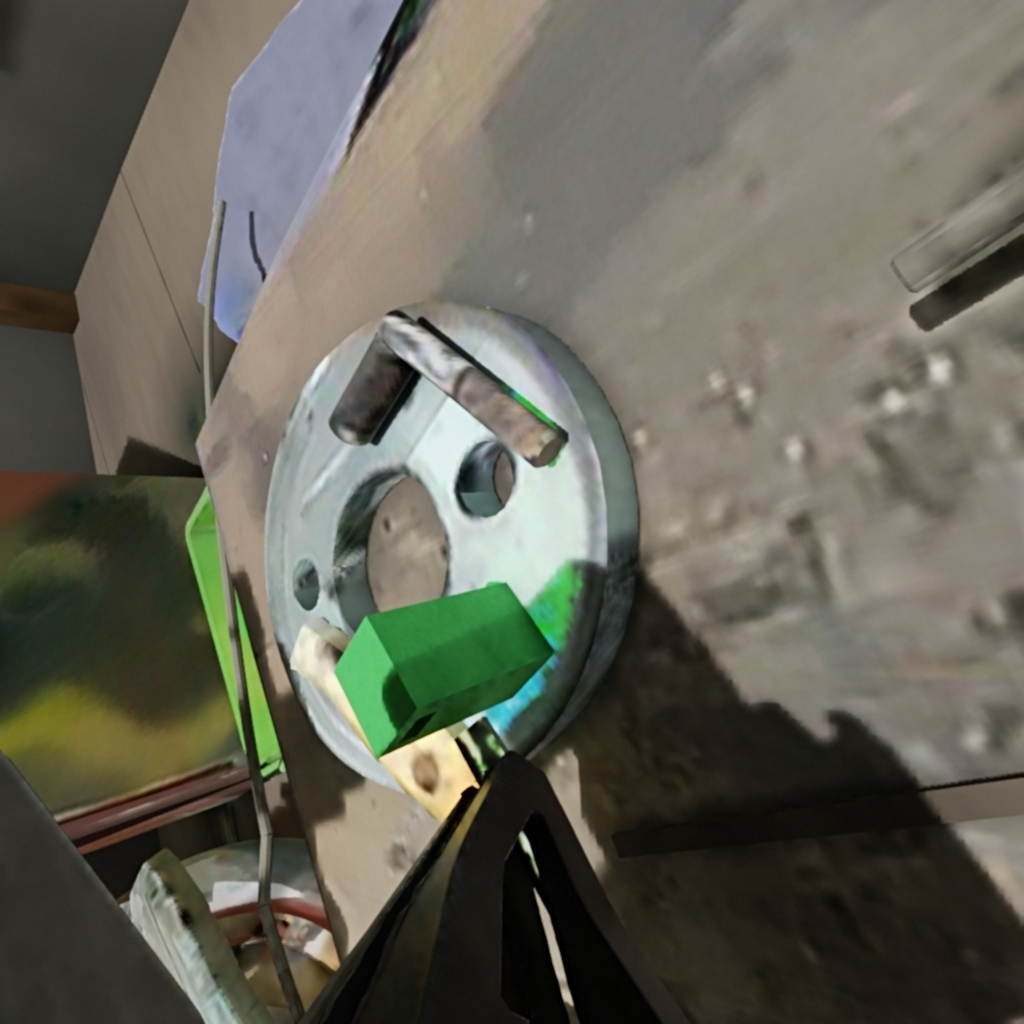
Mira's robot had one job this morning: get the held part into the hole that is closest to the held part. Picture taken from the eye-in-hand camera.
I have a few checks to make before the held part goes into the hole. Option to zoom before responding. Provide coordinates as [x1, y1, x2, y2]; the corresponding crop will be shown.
[370, 610, 560, 800]
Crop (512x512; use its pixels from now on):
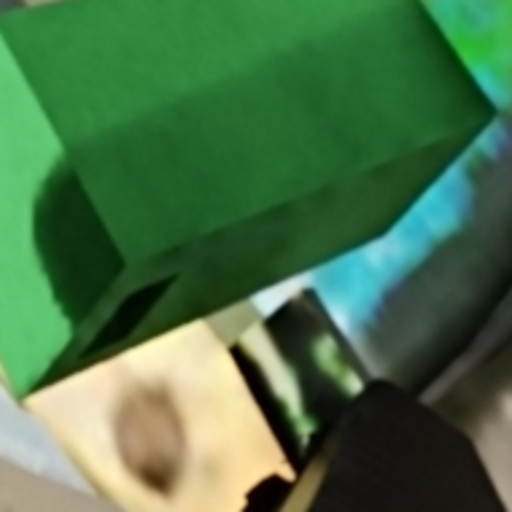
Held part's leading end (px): (269, 317)
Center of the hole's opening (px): (128, 316)
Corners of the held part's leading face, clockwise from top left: (222, 349), (297, 287), (315, 285), (241, 346)
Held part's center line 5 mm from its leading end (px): (297, 364)
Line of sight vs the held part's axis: 79°
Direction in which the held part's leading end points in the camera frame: [-0.55, -0.72, 0.43]
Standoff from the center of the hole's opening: 4.5 mm
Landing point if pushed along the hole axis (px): (244, 275)
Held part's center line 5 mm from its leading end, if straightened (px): (297, 364)

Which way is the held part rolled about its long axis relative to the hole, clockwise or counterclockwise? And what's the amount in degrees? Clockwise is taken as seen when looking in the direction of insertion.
28° clockwise

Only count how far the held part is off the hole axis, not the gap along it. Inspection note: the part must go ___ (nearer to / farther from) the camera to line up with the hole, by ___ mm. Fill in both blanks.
Nearer to, 11.1 mm
